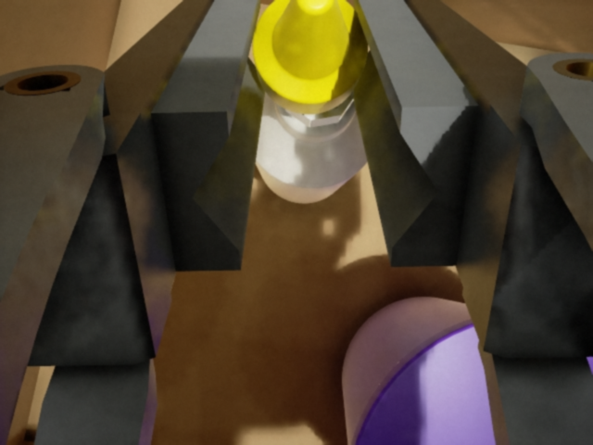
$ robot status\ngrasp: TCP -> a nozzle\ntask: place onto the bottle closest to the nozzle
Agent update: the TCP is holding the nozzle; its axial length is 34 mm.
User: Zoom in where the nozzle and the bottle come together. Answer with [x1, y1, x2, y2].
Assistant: [210, 0, 400, 190]
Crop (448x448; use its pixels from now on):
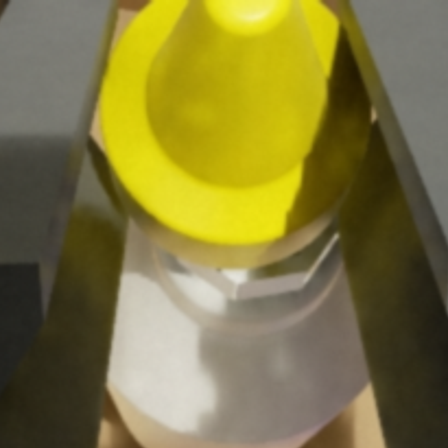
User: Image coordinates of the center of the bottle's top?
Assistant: (257, 190)
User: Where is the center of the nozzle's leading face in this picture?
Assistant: (231, 148)
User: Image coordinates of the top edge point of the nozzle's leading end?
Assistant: (231, 24)
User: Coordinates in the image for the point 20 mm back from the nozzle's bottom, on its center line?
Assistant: (240, 66)
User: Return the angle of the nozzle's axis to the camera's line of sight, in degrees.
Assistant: 15.3
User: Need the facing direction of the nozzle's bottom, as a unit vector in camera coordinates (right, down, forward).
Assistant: [-0.01, 0.01, 1.00]
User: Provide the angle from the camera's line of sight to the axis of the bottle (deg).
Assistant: 14.1
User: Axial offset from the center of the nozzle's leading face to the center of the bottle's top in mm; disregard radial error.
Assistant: Can't tell exactly from nearly end-on: roughly 0 to 5 mm. A look from the side would settle it.
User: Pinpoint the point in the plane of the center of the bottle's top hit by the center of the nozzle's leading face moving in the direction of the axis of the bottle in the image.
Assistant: (231, 149)
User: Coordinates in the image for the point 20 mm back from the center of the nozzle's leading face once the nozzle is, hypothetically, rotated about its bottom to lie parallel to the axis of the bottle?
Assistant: (240, 65)
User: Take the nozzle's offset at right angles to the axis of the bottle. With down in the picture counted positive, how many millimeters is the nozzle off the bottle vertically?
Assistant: -3.3 mm
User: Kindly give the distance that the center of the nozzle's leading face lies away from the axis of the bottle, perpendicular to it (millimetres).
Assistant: 3.9
